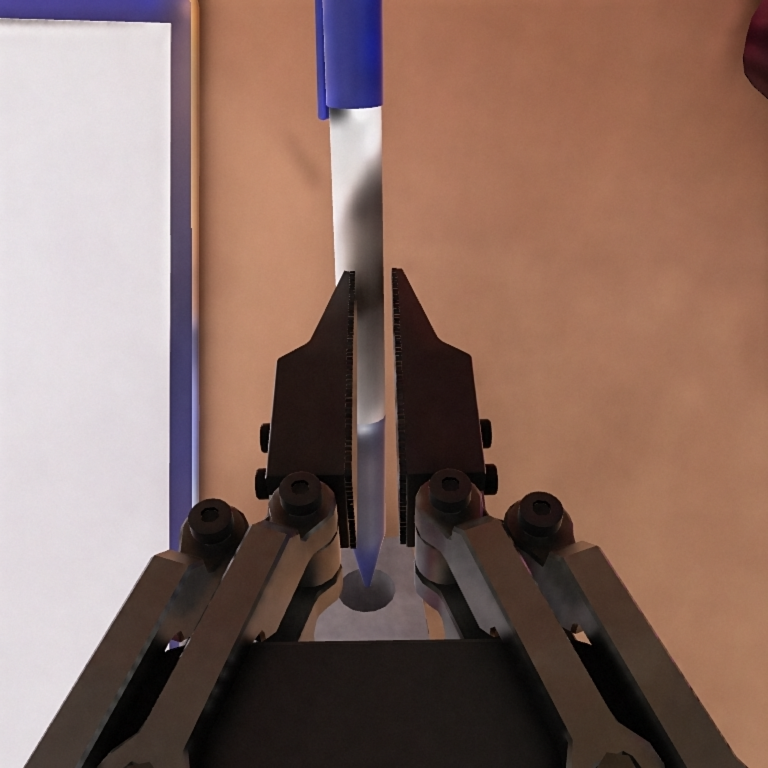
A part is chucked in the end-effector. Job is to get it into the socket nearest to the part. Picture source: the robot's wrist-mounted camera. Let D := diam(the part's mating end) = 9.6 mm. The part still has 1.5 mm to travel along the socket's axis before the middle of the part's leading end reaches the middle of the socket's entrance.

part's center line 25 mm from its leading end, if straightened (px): [364, 510]
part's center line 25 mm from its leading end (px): [365, 499]

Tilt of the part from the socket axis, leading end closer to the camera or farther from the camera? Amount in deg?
9° closer

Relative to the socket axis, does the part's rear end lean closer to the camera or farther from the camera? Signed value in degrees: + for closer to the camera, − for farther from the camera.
-9
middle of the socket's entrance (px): [366, 589]
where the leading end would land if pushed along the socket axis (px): [367, 589]
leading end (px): [367, 585]
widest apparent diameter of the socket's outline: 58 px
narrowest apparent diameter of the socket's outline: 43 px

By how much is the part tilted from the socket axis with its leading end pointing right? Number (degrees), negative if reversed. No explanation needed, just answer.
-1

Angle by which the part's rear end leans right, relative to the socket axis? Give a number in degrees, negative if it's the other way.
1
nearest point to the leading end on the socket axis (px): [366, 585]
